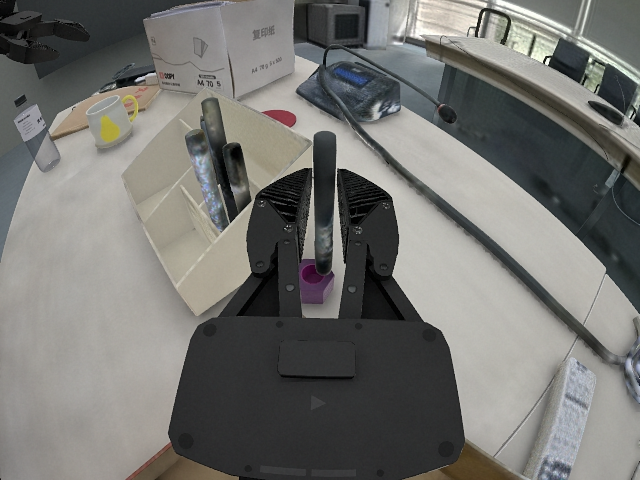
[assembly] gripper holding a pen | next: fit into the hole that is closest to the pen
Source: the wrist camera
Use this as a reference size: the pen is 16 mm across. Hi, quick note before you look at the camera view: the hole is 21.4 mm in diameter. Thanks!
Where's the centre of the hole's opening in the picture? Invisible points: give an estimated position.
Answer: (312, 274)
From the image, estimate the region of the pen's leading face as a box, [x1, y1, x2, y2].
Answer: [315, 264, 331, 276]
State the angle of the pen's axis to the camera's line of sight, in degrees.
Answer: 33.9°
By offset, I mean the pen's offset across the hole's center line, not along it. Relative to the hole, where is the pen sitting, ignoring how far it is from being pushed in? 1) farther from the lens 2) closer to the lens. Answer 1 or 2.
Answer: 1
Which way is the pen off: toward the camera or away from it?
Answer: Away from the camera, 4 mm.
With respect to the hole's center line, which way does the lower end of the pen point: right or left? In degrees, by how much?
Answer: Right, 1.2°
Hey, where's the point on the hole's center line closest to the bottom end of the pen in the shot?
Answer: (312, 273)
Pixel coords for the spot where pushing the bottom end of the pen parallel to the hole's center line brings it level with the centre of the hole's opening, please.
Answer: (323, 270)
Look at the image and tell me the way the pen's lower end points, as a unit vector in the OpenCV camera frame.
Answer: [0.00, 0.64, 0.77]
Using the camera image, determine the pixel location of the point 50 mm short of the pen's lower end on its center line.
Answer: (323, 235)
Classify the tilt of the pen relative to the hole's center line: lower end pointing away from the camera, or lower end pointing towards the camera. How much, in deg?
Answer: Towards, 0.1°
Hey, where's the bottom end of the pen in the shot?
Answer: (323, 270)
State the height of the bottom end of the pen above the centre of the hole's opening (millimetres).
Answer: 1 mm
